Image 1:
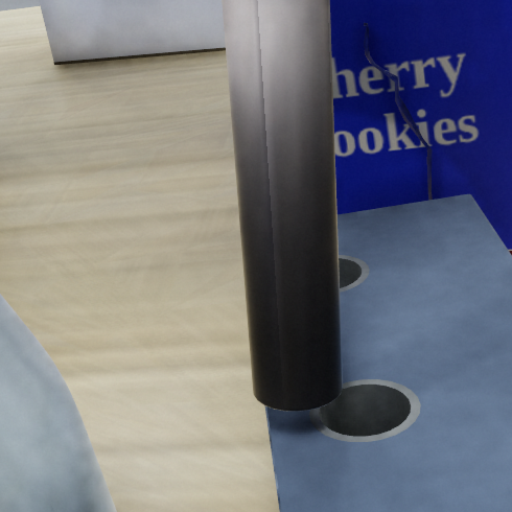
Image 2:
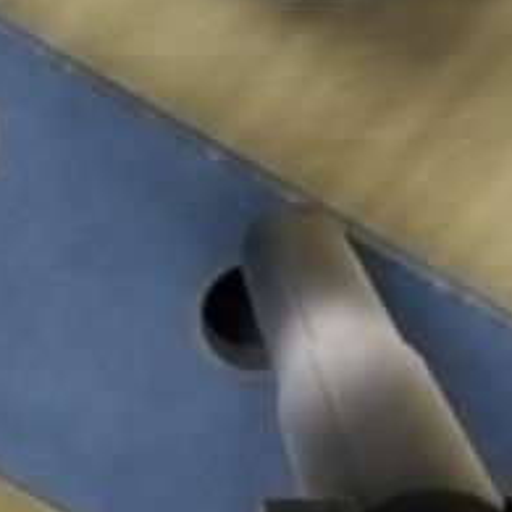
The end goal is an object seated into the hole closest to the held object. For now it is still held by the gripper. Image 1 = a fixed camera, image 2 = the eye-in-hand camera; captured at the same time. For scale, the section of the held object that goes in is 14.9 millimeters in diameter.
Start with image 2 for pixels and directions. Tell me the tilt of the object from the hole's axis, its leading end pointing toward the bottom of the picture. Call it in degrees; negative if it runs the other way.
-6.6
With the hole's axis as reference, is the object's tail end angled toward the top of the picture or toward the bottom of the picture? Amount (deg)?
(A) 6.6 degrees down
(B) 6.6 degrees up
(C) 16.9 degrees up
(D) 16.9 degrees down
A
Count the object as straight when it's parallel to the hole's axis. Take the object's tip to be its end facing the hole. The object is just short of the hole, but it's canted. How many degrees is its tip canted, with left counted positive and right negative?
+2.7°
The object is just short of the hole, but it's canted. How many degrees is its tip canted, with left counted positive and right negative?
+2.7°
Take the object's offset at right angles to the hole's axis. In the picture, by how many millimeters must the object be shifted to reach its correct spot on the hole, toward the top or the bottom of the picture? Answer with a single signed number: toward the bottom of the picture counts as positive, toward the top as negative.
+10 mm
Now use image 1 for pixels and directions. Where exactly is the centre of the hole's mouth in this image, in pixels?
(364, 409)
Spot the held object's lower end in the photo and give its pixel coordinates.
(297, 391)
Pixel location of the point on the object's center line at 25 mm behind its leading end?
(289, 248)
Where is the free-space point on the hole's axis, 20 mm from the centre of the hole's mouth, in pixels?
(354, 305)
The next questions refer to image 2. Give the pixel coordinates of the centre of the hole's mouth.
(255, 317)
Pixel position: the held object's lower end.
(293, 255)
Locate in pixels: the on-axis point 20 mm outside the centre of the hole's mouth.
(262, 342)
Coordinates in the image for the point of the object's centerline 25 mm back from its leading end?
(314, 304)
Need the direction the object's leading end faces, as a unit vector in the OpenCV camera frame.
[-0.02, -0.31, 0.95]
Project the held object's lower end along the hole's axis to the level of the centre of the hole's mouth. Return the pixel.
(291, 249)
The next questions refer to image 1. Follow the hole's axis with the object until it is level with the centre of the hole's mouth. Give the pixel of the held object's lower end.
(301, 421)
